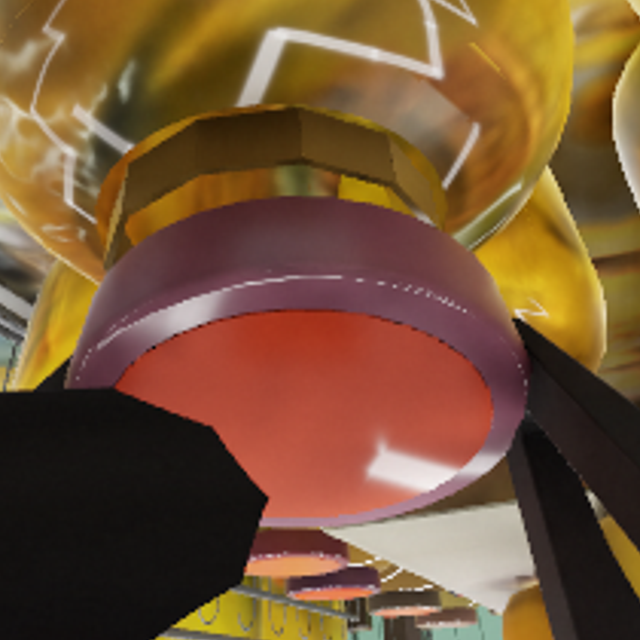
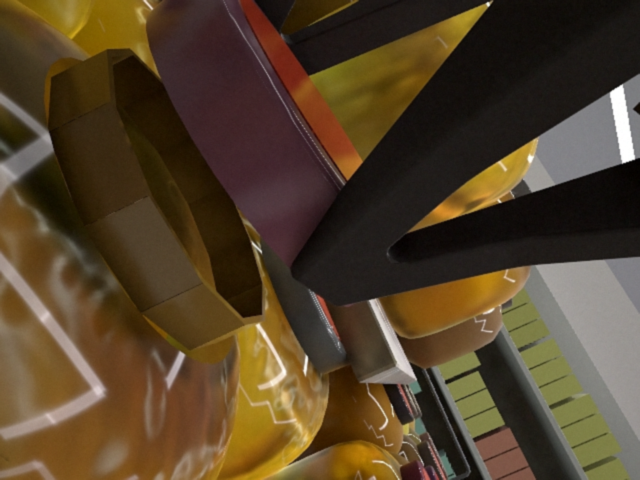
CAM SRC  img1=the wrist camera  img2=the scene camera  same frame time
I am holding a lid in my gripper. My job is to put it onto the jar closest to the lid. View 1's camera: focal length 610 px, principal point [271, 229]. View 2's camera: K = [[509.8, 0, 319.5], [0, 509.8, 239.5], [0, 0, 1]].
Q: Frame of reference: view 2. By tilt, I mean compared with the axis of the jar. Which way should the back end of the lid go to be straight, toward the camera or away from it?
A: Away from the camera, by 8°.

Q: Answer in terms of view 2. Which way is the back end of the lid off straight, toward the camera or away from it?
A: Toward the camera, by 8°.

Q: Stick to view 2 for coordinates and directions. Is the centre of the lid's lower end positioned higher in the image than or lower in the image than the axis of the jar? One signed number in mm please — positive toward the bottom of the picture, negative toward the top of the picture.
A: 0.9

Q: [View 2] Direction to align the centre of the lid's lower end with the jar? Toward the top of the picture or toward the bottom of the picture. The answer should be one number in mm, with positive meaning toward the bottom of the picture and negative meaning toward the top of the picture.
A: -0.9

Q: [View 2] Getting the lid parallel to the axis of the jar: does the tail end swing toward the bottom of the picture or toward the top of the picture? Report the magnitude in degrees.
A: Down, 8 degrees

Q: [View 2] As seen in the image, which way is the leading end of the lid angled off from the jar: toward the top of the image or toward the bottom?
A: bottom

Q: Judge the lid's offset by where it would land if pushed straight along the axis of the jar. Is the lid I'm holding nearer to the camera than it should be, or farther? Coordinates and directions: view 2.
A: It's farther than it should be.
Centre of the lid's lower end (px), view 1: [296, 357]
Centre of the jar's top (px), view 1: [275, 274]
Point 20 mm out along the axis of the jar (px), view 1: [279, 375]
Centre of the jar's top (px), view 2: [199, 188]
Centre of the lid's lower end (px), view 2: [268, 159]
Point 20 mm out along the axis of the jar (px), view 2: [285, 147]
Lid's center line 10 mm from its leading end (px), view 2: [306, 134]
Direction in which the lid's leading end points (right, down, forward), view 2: [-0.83, 0.51, 0.22]
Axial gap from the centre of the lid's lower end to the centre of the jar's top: 15.2 mm
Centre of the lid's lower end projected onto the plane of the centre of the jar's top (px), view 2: [205, 190]
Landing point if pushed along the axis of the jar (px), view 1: [291, 283]

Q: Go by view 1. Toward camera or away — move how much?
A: 3.3 mm toward the camera.
